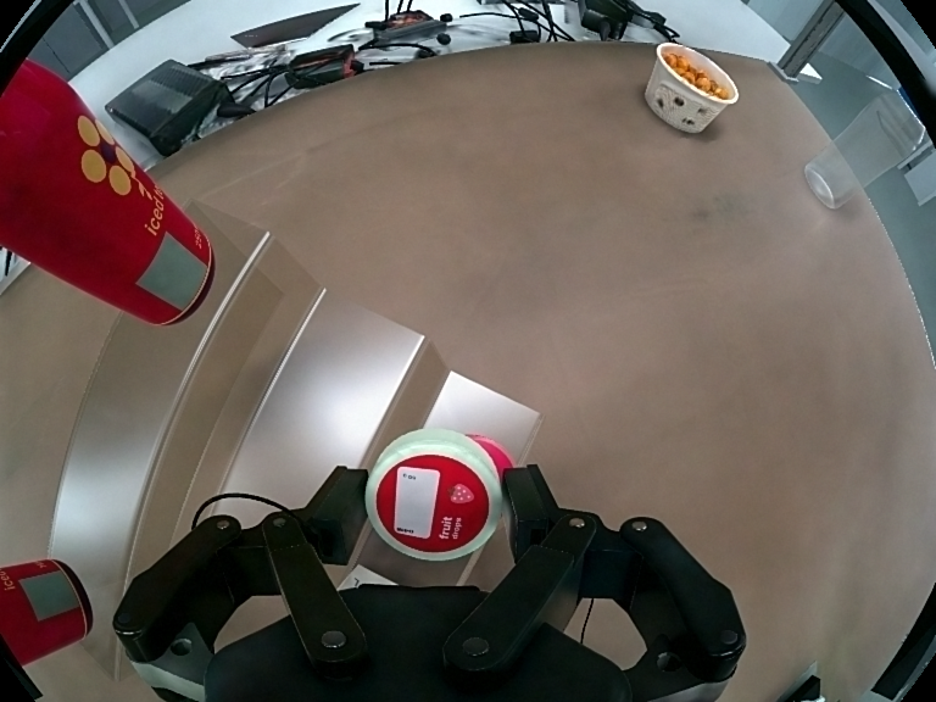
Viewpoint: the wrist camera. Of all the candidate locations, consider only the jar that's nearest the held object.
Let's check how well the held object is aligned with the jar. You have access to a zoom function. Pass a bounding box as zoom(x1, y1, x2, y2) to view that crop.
zoom(290, 350, 560, 620)
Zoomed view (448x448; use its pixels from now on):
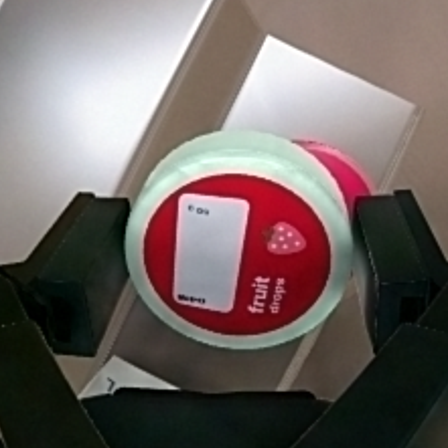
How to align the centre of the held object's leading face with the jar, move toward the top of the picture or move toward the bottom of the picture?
down
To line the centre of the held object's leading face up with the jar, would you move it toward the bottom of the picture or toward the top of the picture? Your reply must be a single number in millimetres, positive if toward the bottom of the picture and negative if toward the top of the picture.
1.8
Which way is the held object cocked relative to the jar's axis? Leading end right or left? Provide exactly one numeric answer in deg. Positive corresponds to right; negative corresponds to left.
1
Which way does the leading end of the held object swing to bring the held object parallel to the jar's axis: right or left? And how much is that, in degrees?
left, 1 degree
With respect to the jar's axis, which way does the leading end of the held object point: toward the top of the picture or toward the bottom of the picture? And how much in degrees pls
up, 18 degrees
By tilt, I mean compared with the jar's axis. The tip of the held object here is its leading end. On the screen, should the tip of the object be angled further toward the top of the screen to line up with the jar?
No
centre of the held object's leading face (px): [241, 229]
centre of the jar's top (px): [302, 230]
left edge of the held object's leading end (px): [137, 224]
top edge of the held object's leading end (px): [240, 129]
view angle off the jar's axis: 8 degrees
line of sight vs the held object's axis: 26 degrees
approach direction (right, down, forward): [-0.05, 0.23, 0.97]
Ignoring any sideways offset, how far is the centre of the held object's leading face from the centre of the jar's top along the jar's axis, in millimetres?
Hard to tell from nearly end-on: roughly 0 to 13 mm. A side view would settle it.
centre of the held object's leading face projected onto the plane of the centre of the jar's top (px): [243, 224]
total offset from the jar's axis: 16.6 mm
